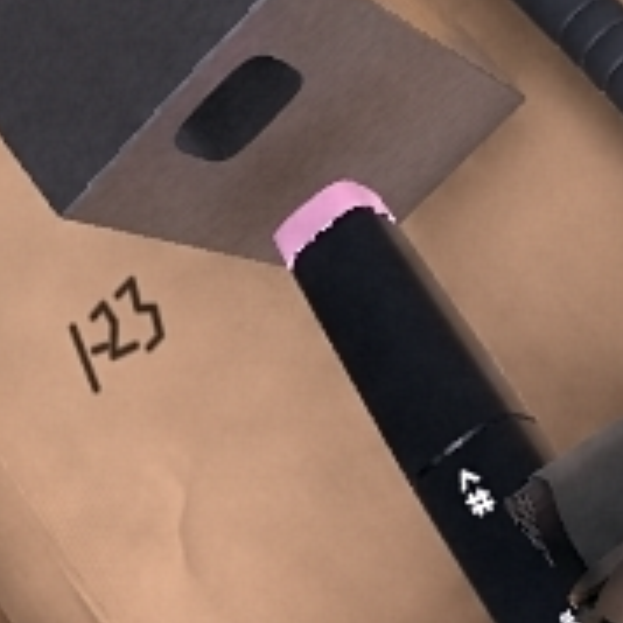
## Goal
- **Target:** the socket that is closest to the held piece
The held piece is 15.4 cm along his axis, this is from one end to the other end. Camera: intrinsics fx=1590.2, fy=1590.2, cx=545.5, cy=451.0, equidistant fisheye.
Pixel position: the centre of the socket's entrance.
(239, 110)

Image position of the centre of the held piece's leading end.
(323, 213)

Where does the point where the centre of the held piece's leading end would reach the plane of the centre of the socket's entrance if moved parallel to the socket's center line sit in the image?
(271, 149)

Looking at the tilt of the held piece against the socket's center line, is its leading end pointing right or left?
Right

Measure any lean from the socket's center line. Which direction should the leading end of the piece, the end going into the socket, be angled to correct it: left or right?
left

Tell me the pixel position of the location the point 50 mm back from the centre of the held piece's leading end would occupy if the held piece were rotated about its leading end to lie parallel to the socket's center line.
(581, 523)

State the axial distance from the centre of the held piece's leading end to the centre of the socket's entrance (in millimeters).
11.4 mm

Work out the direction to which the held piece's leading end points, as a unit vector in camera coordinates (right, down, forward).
[-0.52, -0.81, 0.27]

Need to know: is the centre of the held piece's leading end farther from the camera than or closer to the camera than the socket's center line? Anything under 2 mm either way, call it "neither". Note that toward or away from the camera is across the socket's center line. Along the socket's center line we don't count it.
Farther

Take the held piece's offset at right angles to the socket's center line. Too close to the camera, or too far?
Too far.

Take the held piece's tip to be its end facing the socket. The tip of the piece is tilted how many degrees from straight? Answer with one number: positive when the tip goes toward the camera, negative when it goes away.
-4.1°
